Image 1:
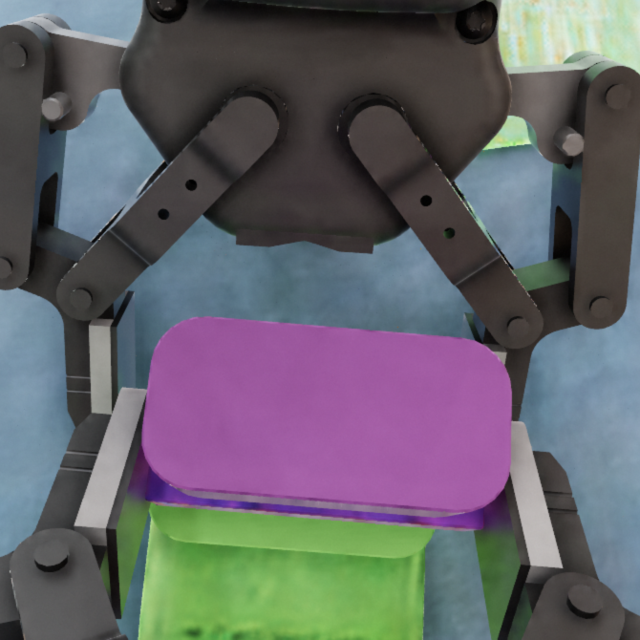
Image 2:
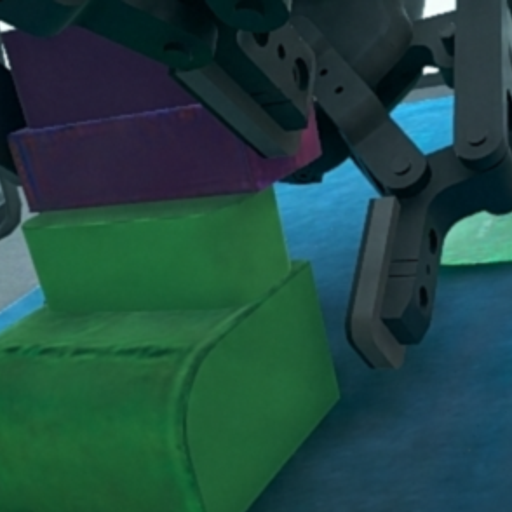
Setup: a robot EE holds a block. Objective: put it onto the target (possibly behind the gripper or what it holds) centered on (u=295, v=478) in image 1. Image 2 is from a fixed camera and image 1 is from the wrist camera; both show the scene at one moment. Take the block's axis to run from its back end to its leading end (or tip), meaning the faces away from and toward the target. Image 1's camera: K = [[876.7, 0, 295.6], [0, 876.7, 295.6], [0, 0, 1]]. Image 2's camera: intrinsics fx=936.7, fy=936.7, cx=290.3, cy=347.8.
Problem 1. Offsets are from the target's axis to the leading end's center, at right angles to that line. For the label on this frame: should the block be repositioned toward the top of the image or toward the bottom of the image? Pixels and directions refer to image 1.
Bottom
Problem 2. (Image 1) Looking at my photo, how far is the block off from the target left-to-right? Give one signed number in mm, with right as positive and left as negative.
+4.3 mm
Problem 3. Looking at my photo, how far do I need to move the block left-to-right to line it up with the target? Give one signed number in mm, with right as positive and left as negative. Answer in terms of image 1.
-4.3 mm
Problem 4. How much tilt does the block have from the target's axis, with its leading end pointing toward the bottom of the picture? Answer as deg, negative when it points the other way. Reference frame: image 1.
0
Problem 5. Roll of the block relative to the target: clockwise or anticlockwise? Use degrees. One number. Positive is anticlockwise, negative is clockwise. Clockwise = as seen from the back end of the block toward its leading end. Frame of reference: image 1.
0
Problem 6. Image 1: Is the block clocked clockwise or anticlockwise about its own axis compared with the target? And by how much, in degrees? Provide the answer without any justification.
0°
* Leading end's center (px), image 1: (315, 441)
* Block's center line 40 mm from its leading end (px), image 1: (326, 414)
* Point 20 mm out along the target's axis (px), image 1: (298, 471)
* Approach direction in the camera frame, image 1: [-0.03, 0.27, 0.96]
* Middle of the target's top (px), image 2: (143, 201)
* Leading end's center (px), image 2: (174, 185)
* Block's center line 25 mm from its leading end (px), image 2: (146, 78)
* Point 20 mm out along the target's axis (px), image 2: (120, 115)
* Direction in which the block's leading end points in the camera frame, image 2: [0.21, 0.90, 0.38]
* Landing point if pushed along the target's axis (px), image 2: (175, 190)
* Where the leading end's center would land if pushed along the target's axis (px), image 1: (315, 441)
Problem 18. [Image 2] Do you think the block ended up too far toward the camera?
No
